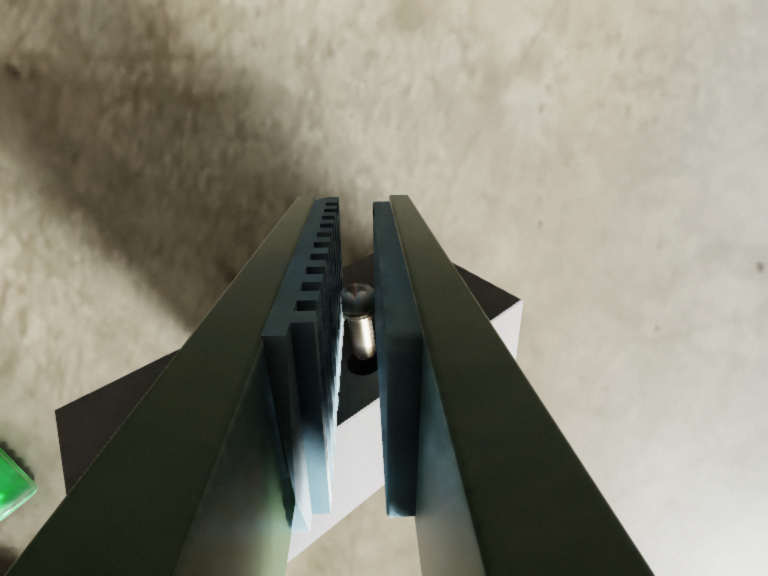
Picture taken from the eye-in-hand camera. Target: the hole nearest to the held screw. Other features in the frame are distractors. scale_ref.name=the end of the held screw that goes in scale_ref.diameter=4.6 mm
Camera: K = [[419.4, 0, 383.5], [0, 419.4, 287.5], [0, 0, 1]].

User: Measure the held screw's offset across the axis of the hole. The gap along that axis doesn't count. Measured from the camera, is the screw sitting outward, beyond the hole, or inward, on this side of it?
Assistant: Outward
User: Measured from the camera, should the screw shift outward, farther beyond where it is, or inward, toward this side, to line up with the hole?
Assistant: Inward
